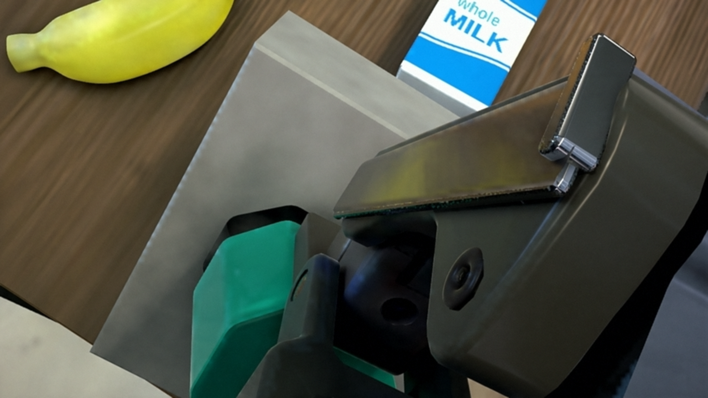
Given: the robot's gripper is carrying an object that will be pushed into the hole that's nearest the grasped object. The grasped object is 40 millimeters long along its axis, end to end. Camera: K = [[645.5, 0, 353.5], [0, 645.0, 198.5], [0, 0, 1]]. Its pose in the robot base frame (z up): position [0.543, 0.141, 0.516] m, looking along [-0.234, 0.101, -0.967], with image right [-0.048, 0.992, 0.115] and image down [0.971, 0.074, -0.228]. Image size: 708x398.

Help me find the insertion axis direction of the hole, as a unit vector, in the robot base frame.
[-0.62, 0.13, -0.77]
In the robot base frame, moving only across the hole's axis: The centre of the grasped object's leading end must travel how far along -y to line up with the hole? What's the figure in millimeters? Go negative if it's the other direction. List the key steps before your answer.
Move right ≈ 0.6 mm, along [0.24, 0.97, -0.02]
Move farther from the camera ≈ -0.1 mm, along [0.74, -0.20, -0.64]
y: 0.6 × 0.97 + -0.1 × -0.2 = 0.6 mm
Answer: -0.6
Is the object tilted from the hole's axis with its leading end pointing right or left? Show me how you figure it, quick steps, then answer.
Leading end at (276, 296)
10 mm back along its center line: (281, 317)
If it were straight, that would be at (268, 320)
The difference has a component of 11.0 px right
At about 4.37 px/mm, that's 11.0 / 4.37 = 2.5 mm
Its rear end leans asin(2.5 / 10) = 14° that way, so its leading end points left
Answer: Left
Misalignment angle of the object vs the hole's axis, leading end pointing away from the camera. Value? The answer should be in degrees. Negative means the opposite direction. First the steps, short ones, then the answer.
Leading end at (276, 296)
10 mm back along its center line: (281, 317)
If it were straight, that would be at (268, 320)
The difference has a component of 5.8 px closer to the camera
At about 3.56 px/mm, that's 5.8 / 3.56 = 1.6 mm
Its rear end leans asin(1.6 / 10) = 9° that way, so its leading end points farther from the camera
Answer: 9
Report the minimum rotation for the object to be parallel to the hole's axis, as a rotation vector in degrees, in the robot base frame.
[13, 6, -10]
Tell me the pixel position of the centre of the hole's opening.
(284, 280)
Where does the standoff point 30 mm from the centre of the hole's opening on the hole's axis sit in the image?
(259, 356)
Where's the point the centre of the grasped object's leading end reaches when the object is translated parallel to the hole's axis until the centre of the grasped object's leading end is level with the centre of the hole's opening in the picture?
(281, 280)
